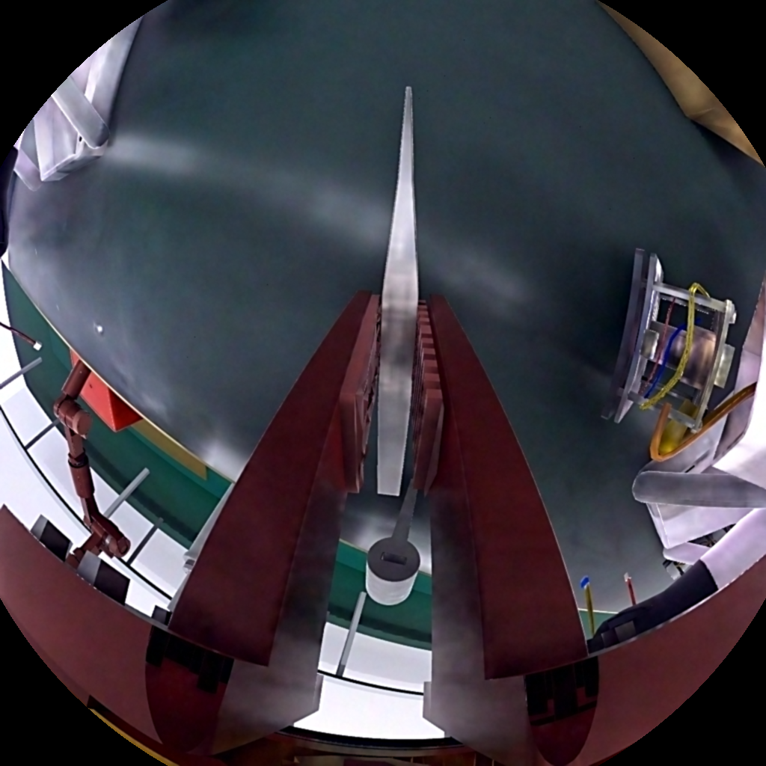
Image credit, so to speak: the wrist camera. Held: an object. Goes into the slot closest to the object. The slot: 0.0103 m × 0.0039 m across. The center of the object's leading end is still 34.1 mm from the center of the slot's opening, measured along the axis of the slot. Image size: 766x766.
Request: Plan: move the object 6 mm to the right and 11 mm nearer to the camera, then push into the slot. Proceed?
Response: No. Swing the object's rear end 4 degrees further from the camera, pivoting on its leading end. Turn it 8 degrees clockwise, as seen from its rear end. Then make that move, and push it straight in.

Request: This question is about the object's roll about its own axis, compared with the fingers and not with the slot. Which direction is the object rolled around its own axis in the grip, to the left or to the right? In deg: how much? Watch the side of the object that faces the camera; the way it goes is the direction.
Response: 3 degrees left

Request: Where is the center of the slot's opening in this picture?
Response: [393, 558]

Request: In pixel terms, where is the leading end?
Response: [388, 492]

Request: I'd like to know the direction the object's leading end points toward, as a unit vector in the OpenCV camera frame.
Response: [-0.03, 0.83, 0.56]

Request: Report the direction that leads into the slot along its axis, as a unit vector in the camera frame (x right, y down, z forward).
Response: [-0.05, 0.87, 0.50]

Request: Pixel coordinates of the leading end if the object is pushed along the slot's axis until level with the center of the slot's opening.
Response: [383, 537]
